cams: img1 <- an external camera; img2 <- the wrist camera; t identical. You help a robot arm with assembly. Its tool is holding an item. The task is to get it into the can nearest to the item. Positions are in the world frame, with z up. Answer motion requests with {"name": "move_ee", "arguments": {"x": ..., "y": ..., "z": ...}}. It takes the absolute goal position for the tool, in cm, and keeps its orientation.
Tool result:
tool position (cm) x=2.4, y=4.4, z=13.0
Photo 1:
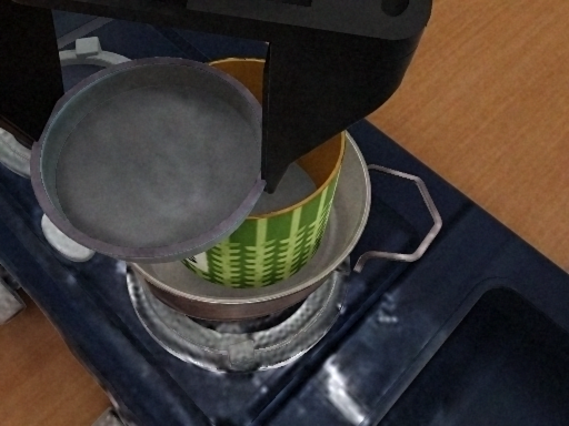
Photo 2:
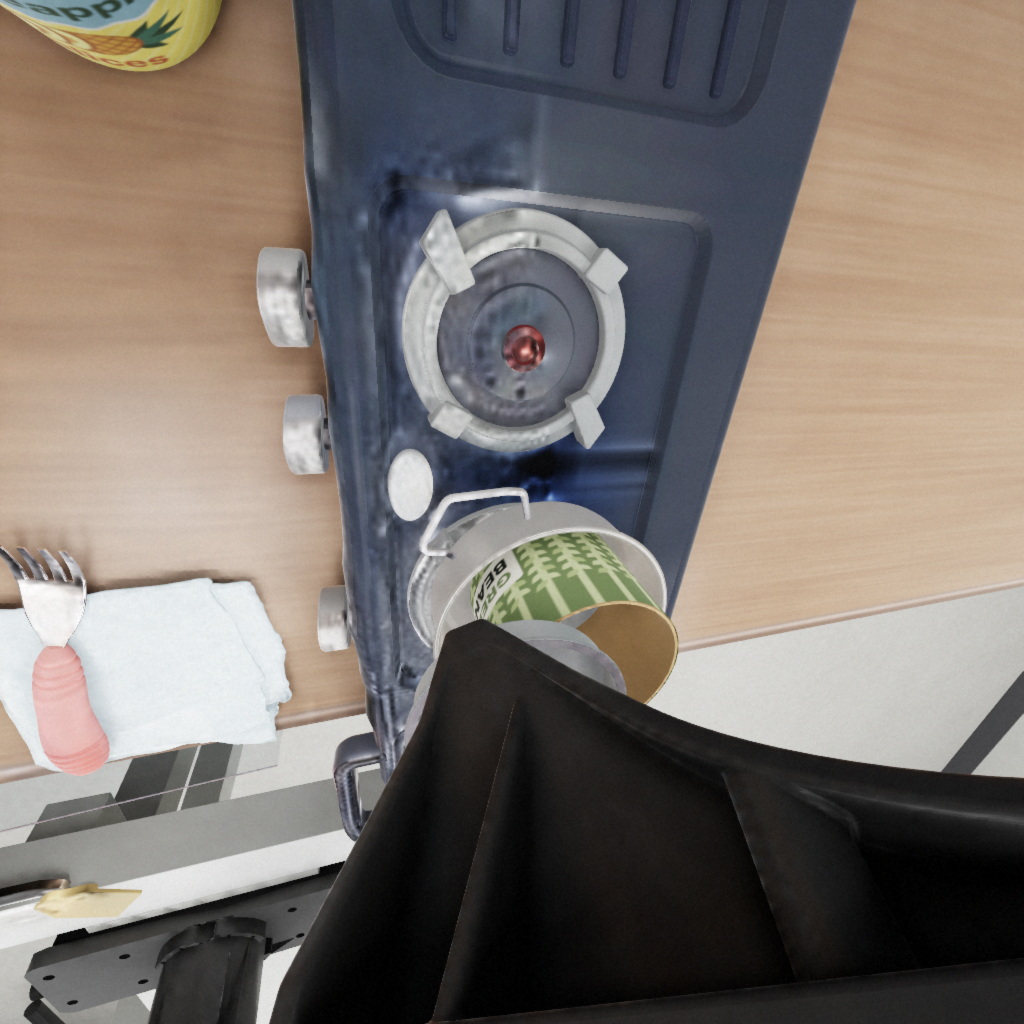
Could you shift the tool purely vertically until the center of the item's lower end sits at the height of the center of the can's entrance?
{"name": "move_ee", "arguments": {"x": 2.4, "y": 4.4, "z": 12.6}}
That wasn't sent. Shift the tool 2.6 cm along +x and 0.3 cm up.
{"name": "move_ee", "arguments": {"x": 5.0, "y": 4.4, "z": 13.3}}
